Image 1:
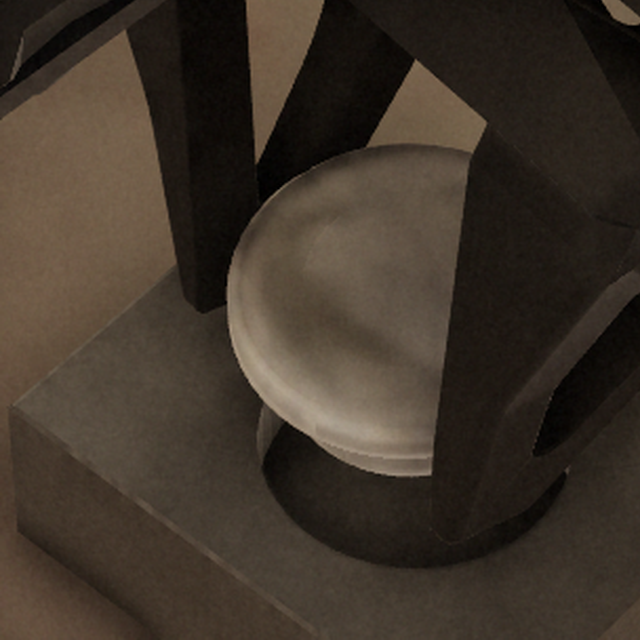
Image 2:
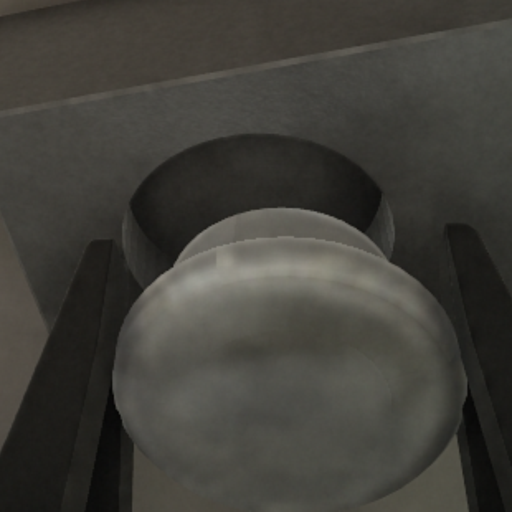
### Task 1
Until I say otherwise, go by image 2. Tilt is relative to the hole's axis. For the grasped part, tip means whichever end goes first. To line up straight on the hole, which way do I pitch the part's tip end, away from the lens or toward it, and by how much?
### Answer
Toward the lens, 4°
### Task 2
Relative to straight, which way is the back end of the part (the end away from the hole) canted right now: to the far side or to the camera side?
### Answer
Camera side
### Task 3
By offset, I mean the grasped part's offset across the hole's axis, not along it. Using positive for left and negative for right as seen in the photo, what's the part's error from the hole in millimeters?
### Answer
-2.8 mm
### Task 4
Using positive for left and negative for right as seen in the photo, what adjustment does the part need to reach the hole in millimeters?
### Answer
+2.8 mm
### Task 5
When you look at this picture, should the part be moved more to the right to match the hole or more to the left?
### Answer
left
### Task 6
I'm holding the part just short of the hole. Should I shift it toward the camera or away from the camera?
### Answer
I should shift it toward the camera.
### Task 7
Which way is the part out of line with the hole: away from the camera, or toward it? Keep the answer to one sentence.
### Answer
It is out of line away from the camera.
